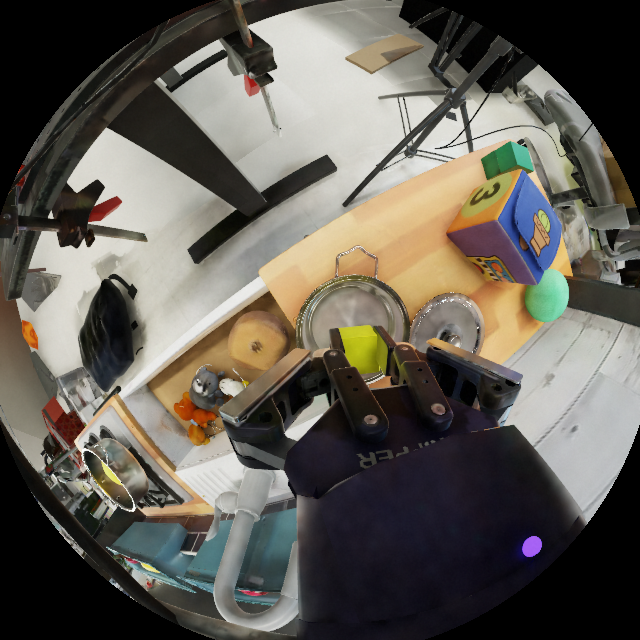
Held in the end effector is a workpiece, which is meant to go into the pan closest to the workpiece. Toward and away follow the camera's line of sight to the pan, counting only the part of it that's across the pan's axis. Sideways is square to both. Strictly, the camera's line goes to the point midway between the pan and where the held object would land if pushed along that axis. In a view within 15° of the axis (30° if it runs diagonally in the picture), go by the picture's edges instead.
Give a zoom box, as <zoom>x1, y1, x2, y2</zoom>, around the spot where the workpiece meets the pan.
<zoom>190, 210, 430, 450</zoom>
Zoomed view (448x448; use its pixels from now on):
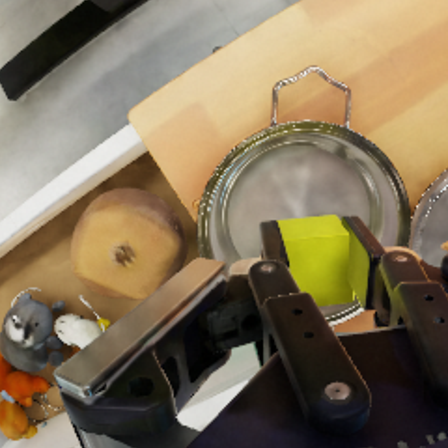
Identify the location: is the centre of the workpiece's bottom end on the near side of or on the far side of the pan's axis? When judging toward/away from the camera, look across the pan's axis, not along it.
far side
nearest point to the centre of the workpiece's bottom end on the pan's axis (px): (310, 237)
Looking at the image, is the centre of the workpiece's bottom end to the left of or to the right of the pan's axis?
left
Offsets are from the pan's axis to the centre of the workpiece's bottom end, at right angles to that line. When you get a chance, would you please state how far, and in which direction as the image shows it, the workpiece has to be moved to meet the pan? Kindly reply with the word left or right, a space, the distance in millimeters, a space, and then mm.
right 4.2 mm
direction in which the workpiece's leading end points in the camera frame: [-0.03, -0.25, 0.97]
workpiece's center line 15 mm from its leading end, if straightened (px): (309, 260)
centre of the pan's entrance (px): (307, 232)
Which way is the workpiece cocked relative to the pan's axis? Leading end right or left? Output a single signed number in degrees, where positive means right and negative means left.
-1
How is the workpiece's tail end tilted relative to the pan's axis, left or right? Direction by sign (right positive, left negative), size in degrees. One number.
1
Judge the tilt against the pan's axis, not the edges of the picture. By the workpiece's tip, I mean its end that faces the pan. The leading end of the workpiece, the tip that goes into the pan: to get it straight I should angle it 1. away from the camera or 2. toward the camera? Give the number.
1
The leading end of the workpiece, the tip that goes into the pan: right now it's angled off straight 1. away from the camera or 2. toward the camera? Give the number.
2
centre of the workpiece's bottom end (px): (304, 249)
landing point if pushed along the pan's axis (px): (302, 242)
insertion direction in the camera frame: [0.02, -0.19, 0.98]
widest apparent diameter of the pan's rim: 210 px
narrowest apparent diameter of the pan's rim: 200 px
